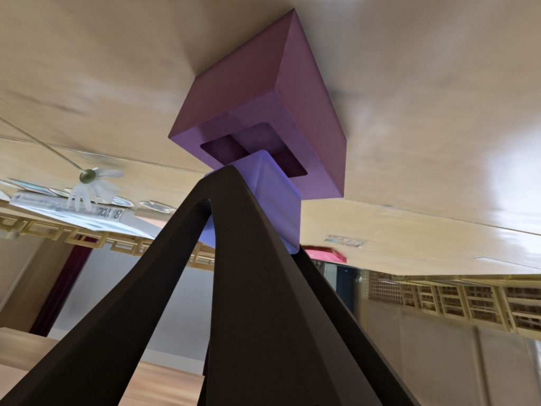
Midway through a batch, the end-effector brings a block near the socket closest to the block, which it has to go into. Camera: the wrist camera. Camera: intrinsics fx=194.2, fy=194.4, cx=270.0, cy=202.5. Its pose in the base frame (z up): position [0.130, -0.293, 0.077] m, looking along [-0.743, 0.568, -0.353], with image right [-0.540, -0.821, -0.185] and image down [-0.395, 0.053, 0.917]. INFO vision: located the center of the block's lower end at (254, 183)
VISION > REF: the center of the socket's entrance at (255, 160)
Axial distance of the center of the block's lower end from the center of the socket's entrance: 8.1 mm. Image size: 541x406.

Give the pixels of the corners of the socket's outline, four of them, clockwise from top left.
(197, 145), (267, 120), (309, 174), (248, 183)
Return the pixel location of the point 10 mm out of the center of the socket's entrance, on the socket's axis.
(249, 182)
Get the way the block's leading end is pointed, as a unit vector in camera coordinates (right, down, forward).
[0.12, -0.83, 0.54]
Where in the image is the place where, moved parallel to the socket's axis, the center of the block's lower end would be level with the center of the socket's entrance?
(258, 166)
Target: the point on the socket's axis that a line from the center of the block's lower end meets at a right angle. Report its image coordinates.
(250, 178)
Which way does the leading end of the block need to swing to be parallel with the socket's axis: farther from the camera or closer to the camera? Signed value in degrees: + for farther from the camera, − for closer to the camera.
-13
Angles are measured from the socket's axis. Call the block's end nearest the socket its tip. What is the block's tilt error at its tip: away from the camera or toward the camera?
The tip is off by 13° away from the camera.
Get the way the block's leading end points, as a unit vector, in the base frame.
[-0.14, 0.17, -0.98]
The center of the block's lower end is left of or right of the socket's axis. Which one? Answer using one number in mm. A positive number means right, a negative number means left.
2
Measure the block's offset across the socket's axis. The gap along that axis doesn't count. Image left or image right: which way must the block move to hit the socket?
Image left
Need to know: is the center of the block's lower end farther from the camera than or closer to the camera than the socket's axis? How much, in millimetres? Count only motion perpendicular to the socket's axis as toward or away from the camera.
4 mm farther
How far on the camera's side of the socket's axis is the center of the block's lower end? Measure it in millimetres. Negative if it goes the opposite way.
-4
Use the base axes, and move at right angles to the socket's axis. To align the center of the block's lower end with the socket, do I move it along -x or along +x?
+x
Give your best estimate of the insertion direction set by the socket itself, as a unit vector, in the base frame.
[0.00, 0.00, -1.00]
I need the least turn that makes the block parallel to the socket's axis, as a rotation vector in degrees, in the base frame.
[-10, -8, 0]
